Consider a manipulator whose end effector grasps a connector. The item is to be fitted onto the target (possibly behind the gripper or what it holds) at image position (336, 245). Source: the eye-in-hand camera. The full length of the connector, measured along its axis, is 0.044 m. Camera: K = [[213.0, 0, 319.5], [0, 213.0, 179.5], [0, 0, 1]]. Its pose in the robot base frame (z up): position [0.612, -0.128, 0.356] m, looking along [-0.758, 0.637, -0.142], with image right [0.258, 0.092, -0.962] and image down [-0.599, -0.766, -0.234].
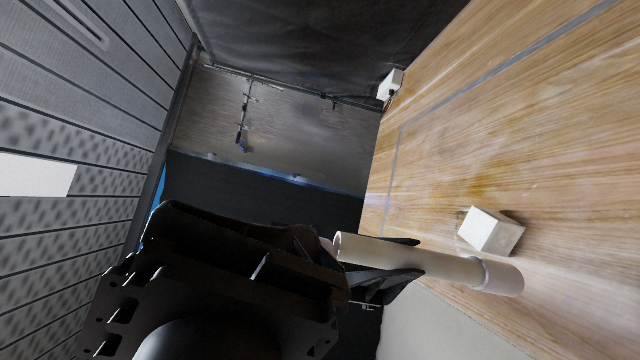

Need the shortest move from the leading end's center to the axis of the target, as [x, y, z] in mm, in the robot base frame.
[4.2, 12.2, 0.0]

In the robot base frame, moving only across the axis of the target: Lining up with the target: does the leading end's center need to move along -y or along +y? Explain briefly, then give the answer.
Move down in the image ≈ -12.9 mm, along [-0.38, -0.93, 0.00]
Move farther from the camera ≈ 0.7 mm, along [-0.93, 0.38, 0.00]
y: -12.9 × -0.93 + 0.7 × 0.38 = 12.3 mm
Answer: +y

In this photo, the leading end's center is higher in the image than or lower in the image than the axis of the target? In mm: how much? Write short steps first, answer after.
Leading end at (323, 257), target at (336, 245)
Gap along the axis ≈ 10.3 mm
Pushed straight on, it lands at (334, 259)
Its miss has a component of 14.4 px down in the image
Scale that way ≈ 1.12 px/mm
Offset = 14.4 / 1.12 = 12.9 mm
Answer: Lower, 12.9 mm

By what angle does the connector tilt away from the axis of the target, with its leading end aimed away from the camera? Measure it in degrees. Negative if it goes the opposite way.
25

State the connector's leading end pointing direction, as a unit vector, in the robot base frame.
[-0.40, 0.14, -0.91]

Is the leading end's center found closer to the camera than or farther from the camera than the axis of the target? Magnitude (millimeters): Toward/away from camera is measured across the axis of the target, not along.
Hard to tell from this view: somewhere between 10.0 mm closer and 5.0 mm farther. A closer look or another angle would help.
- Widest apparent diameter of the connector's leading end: 39 px
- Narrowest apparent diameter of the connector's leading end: 22 px
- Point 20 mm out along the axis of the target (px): (315, 241)
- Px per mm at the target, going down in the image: 1.1
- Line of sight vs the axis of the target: 74 degrees
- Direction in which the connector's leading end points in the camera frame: [0.78, 0.34, 0.52]
